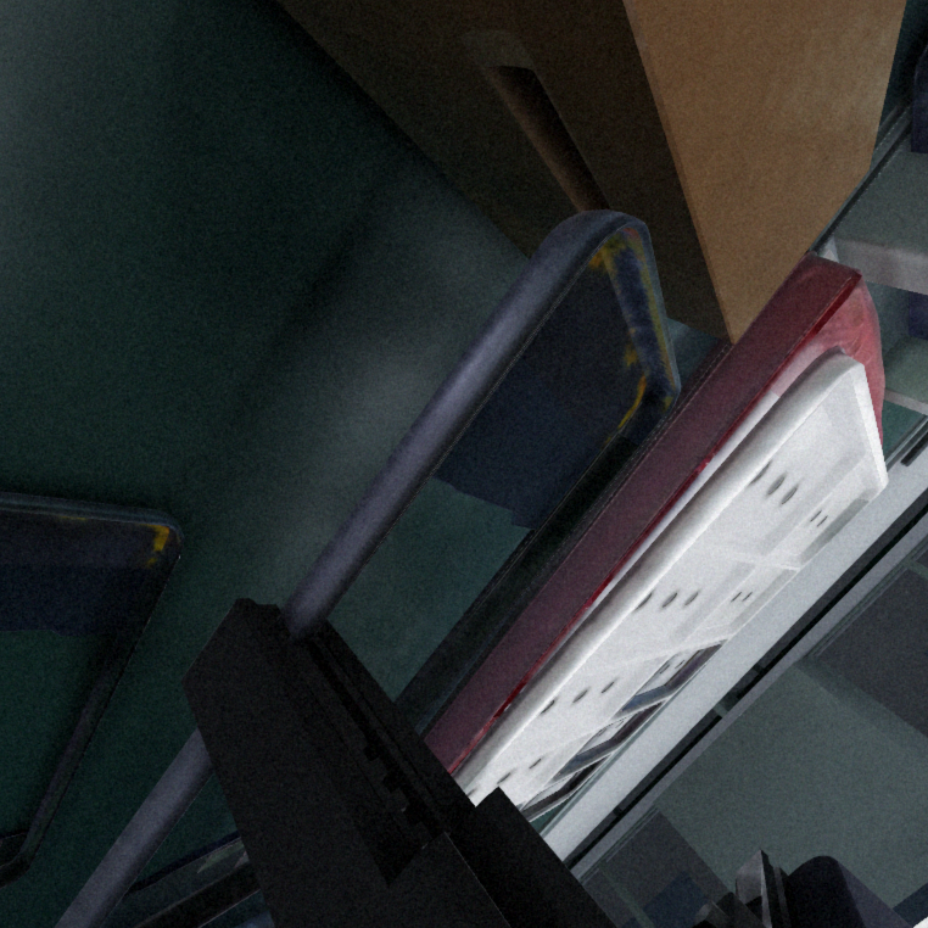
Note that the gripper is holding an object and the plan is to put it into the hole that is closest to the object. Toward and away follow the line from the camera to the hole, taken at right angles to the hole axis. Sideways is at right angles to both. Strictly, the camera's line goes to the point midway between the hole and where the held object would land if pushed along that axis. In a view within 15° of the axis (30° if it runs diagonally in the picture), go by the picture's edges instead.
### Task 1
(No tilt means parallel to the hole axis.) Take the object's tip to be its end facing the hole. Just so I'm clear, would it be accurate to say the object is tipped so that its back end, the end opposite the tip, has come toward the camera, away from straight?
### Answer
Yes

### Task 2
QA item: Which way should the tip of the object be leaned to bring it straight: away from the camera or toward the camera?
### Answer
The tip should be leaned 7° toward the camera.

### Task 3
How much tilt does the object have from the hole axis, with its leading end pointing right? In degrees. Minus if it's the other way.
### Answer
3

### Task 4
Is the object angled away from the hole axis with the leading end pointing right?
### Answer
yes
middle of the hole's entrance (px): [597, 216]
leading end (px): [651, 318]
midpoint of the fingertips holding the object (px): [251, 640]
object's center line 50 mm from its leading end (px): [486, 531]
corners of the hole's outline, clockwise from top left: [478, 61], [532, 68], [662, 299], [628, 286]
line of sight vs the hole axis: 74 degrees
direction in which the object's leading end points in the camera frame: [0.57, -0.81, -0.17]
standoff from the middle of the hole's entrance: 0.0108 m
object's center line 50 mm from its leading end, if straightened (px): [500, 533]
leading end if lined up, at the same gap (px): [563, 271]
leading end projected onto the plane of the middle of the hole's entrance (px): [690, 263]
